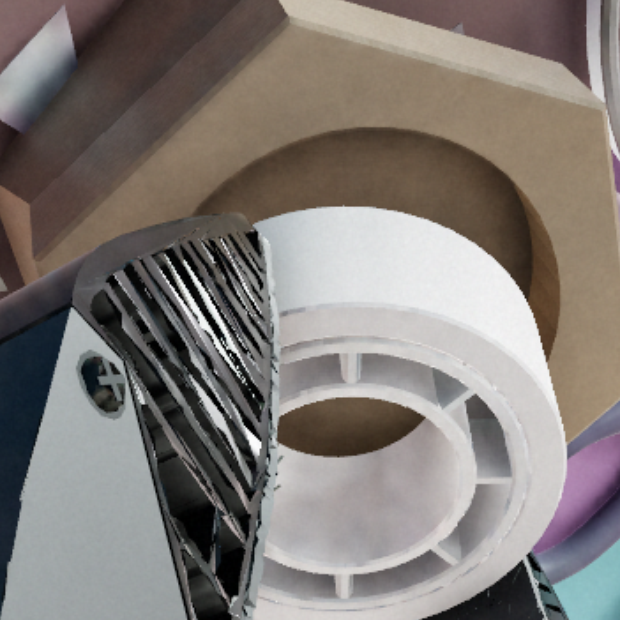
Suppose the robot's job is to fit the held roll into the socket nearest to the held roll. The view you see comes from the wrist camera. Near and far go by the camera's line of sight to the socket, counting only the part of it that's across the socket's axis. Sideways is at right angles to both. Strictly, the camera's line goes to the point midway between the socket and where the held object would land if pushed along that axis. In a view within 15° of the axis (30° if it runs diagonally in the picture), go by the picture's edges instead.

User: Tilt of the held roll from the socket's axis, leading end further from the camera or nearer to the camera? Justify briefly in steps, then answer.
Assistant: Leading end at [339, 377]
20 mm back along its center line: [348, 482]
If it were straight, that would be at [374, 460]
The difference has a component of 12.4 px further from the camera
At about 6.98 px/mm, that's 12.4 / 6.98 = 1.8 mm
Its back end leans asin(1.8 / 20) = 5° that way, so its leading end points nearer to the camera
Answer: nearer
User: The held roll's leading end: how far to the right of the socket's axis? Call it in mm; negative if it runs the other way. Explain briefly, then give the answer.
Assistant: Leading end at [339, 377], socket at [358, 328]
Gap along the axis ≈ 12.3 mm
Pushed straight in, it lands at [321, 334]
Its miss has a component of 36.1 px to the left
Scale that way ≈ 7.36 px/mm
Offset = 36.1 / 7.36 = 4.9 mm
Answer: -4.9
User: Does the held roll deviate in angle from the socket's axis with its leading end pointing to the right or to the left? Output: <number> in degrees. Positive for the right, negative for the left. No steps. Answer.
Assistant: +11
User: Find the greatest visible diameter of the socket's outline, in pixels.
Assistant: 424 px
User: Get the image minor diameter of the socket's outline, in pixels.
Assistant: 366 px
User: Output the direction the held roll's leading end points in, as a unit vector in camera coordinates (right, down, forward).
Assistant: [-0.07, -0.61, 0.79]
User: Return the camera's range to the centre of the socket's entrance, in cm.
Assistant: 20.3 cm
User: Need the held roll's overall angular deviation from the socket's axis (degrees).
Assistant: 12°
